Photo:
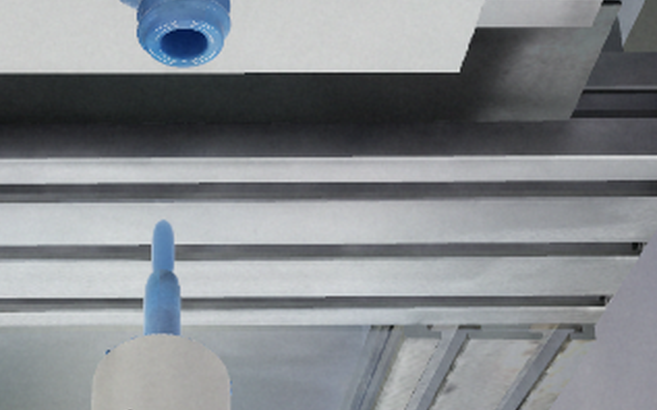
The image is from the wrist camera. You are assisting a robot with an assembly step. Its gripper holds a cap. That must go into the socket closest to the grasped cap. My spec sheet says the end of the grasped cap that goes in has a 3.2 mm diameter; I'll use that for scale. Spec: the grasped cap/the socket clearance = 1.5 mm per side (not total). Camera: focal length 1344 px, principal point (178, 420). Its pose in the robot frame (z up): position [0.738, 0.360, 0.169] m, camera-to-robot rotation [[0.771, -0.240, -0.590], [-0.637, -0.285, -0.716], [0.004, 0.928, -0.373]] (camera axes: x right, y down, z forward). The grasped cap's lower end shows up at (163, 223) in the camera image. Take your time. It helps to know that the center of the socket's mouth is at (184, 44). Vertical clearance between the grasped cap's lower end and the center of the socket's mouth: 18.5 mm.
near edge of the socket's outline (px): (184, 29)
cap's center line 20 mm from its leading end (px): (162, 312)
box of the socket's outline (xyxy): [161, 29, 207, 59]
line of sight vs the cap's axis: 35°
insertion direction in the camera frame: [0.00, -0.93, 0.37]
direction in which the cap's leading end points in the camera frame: [0.00, -0.68, 0.73]
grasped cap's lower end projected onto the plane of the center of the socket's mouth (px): (163, 111)

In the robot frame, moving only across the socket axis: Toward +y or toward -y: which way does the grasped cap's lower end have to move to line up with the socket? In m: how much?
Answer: +y, 0.0099 m

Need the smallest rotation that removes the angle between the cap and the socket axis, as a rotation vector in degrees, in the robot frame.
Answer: [19, -16, 0]

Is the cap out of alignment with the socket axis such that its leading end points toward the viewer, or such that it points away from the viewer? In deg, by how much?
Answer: away, 25°

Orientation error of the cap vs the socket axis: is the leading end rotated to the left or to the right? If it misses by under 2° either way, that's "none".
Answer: none

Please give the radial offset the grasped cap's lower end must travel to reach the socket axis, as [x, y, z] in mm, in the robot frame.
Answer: [12.0, 9.9, 0.0]

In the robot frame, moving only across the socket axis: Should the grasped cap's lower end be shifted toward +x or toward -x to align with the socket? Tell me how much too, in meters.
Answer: +x, 0.0120 m

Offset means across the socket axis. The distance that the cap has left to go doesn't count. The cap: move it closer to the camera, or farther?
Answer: Closer
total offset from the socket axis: 0.0156 m
